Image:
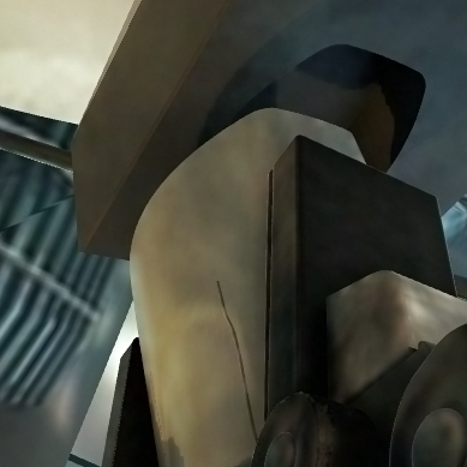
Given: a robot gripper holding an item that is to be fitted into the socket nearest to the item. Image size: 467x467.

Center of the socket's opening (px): [299, 164]
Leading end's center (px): [235, 217]
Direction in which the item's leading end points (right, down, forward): [-0.18, -0.77, 0.61]
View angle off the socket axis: 48.4°
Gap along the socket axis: 0.010 m
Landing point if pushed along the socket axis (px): [224, 172]
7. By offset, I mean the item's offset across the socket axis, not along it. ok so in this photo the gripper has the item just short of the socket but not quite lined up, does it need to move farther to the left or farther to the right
farther to the right
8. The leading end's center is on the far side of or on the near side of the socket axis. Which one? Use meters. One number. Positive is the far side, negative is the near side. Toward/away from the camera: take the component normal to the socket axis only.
-0.003
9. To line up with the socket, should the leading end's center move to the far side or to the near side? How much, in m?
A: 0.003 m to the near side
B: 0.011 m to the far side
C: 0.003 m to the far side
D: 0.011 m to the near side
C
